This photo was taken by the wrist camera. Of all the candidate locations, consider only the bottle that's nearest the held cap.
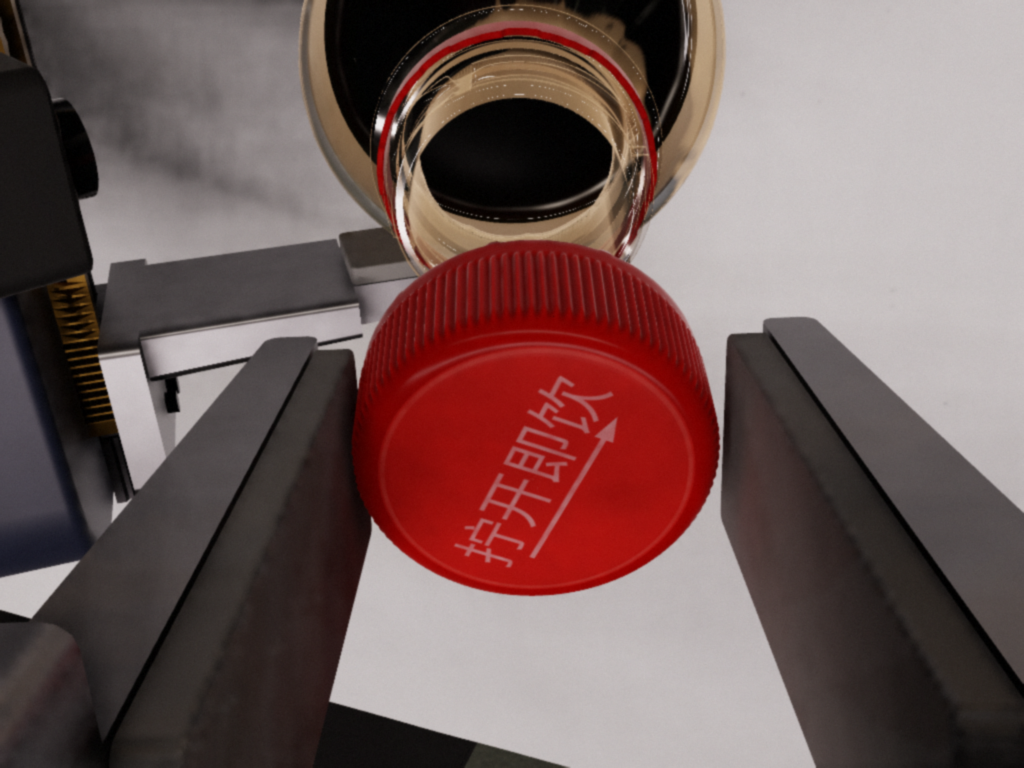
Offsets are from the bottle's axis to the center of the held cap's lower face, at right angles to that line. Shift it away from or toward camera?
Toward
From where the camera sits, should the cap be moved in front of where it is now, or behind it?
in front
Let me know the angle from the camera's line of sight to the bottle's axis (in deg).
20°
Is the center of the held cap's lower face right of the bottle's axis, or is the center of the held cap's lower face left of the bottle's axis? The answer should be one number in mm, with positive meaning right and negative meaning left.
0
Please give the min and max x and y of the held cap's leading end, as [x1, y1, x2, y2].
[364, 236, 699, 510]
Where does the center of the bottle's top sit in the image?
x=518, y=210
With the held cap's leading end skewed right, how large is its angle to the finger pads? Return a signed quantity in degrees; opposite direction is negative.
0
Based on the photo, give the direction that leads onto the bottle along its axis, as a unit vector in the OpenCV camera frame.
[-0.01, -0.49, 0.87]
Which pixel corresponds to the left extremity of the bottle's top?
x=389, y=217
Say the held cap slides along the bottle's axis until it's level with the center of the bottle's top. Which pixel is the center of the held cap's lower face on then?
x=527, y=306
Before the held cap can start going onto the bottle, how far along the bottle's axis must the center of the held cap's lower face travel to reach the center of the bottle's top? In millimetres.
17 mm
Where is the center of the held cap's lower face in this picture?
x=531, y=386
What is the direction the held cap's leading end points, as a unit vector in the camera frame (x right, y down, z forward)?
[-0.01, -0.58, 0.81]
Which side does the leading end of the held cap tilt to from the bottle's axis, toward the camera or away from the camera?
Toward
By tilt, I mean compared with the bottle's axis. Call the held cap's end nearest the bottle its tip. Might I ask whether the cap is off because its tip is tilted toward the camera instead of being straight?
Yes
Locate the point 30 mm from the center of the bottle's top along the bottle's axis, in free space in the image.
x=524, y=353
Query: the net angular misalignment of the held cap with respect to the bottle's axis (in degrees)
6°
